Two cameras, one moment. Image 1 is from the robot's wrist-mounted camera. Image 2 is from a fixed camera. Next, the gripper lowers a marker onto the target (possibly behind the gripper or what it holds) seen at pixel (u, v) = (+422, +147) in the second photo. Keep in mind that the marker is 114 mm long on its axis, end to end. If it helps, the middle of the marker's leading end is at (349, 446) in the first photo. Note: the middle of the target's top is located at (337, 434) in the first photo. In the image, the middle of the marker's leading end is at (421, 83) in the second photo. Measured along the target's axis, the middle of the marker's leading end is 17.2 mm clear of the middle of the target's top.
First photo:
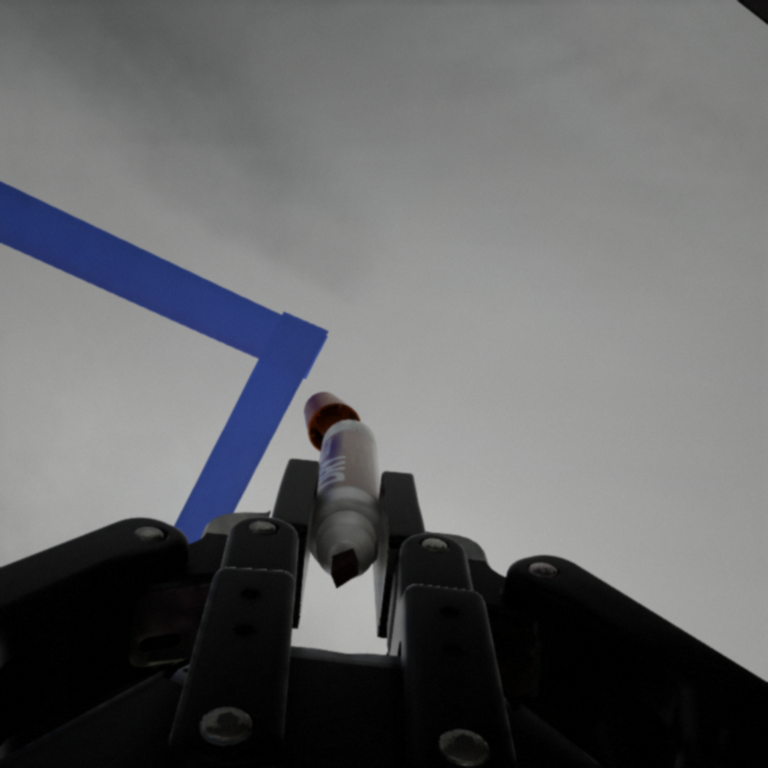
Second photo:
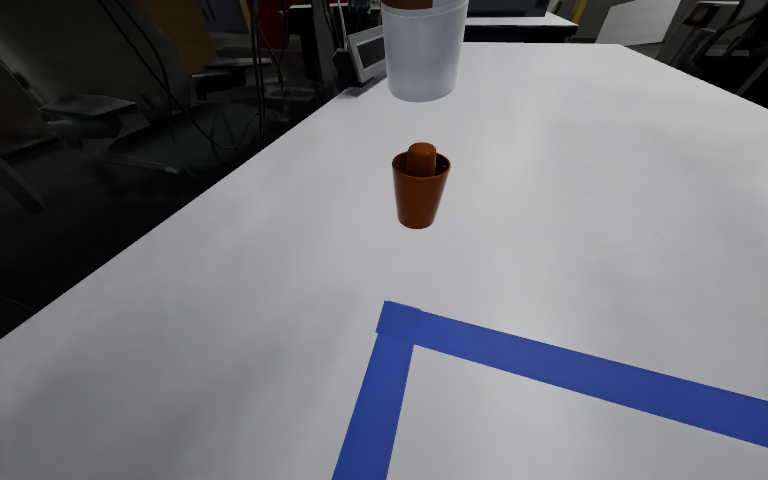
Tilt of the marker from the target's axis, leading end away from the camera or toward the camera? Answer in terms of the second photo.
away
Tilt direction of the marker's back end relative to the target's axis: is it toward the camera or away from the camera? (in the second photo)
toward
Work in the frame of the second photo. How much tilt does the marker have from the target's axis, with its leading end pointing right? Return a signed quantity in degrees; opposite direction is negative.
3
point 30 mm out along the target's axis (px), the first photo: (357, 464)
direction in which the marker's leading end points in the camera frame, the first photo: [-0.03, -0.14, 0.99]
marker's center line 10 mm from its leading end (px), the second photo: (423, 36)
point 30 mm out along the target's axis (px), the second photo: (434, 16)
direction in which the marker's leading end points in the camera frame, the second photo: [0.11, 0.50, 0.86]
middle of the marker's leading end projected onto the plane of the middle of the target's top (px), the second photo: (417, 147)
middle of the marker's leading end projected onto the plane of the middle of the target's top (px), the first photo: (338, 429)
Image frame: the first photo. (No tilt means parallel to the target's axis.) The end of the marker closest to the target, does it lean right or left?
It leans right.
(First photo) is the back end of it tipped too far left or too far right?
left
